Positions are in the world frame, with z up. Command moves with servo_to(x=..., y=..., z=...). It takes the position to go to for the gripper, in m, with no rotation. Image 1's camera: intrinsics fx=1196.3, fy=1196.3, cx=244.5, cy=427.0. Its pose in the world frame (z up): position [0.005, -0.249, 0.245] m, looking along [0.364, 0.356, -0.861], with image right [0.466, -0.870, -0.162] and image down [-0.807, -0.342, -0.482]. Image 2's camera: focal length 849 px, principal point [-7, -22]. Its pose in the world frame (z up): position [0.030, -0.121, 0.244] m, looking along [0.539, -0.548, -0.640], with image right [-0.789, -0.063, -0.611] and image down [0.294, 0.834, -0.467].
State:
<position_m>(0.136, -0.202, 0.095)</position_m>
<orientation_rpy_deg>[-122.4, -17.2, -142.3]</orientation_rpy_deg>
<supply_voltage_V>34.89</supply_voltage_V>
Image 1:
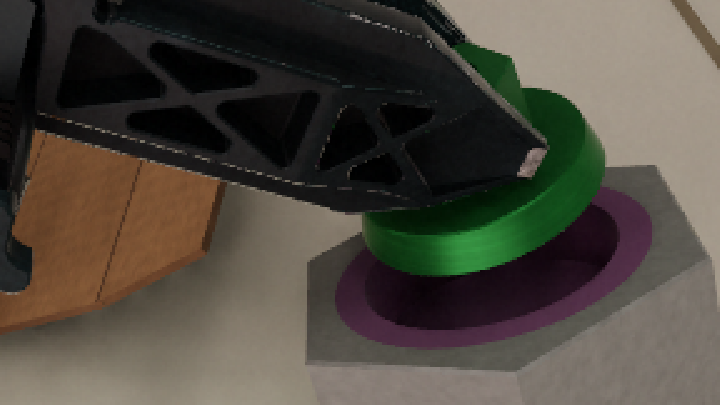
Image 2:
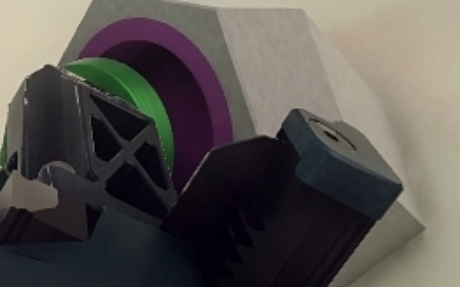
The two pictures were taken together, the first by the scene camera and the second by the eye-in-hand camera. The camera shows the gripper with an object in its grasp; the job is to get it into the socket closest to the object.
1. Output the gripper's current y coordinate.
-0.202 m
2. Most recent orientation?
[-122.4, -17.2, -142.3]
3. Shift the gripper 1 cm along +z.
servo_to(x=0.136, y=-0.202, z=0.105)
